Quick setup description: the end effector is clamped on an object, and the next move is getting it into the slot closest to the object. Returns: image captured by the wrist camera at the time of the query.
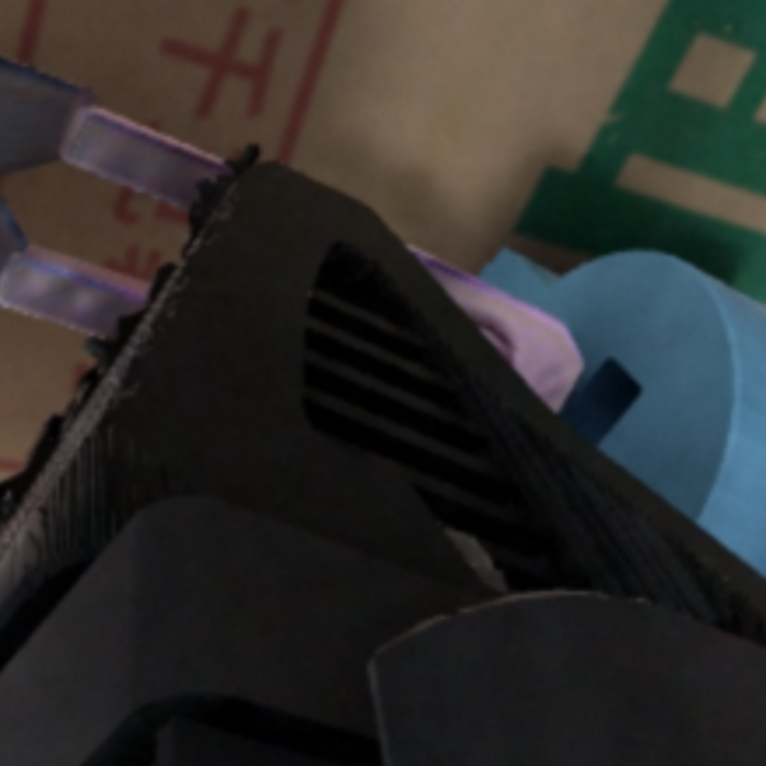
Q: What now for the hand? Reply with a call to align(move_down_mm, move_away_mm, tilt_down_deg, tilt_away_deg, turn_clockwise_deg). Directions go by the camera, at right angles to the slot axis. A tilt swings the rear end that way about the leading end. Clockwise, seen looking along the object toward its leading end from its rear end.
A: align(3.4, -3.6, -4, 5, 11)
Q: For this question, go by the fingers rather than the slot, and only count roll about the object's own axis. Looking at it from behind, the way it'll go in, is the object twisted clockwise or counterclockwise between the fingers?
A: counterclockwise
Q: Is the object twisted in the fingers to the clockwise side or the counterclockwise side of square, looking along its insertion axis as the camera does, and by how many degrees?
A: the counterclockwise side, 20 degrees
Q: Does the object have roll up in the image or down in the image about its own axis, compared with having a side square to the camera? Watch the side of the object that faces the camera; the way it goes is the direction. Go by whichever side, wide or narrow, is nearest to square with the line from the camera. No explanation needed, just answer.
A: down
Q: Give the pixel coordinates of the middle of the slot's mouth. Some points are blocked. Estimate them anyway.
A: (577, 431)
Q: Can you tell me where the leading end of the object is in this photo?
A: (549, 387)
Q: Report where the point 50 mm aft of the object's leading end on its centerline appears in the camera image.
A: (205, 261)
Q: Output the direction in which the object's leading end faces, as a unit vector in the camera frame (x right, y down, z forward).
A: [0.81, 0.33, 0.49]
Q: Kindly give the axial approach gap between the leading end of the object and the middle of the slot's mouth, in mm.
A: 3.7 mm
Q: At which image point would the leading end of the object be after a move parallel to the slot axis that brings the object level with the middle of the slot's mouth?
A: (571, 398)
